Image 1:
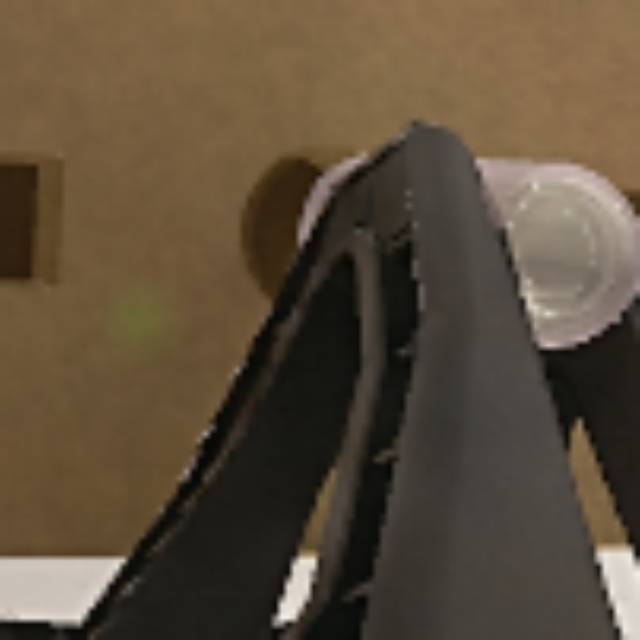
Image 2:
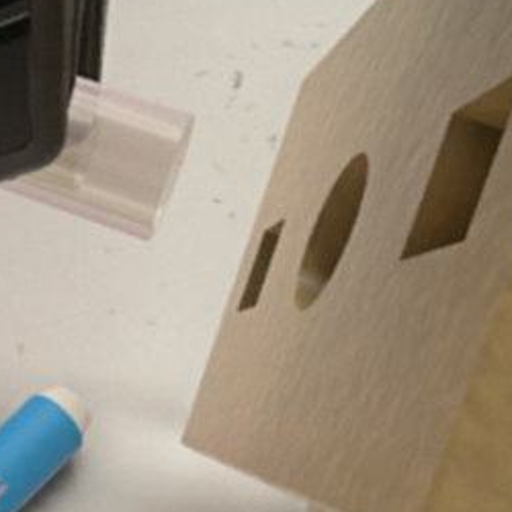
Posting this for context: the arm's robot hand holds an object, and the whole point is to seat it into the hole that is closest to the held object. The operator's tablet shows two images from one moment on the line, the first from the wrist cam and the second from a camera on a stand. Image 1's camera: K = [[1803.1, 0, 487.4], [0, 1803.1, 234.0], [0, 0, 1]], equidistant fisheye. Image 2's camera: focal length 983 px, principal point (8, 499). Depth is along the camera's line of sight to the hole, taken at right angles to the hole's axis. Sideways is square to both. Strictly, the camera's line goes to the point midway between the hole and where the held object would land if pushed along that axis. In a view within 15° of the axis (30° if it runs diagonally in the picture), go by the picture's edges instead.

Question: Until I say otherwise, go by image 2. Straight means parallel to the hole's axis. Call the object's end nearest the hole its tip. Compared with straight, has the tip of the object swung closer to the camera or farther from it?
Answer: closer

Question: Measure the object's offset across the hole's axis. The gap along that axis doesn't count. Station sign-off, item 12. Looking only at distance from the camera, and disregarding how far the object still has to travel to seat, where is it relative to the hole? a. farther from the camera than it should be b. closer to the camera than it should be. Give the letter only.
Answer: b

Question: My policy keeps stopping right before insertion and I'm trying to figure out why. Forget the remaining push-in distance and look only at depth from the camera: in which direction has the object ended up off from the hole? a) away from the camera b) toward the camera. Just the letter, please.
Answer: b

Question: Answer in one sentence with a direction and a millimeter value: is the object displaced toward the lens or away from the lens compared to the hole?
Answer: It is displaced 1.6 mm toward the lens.
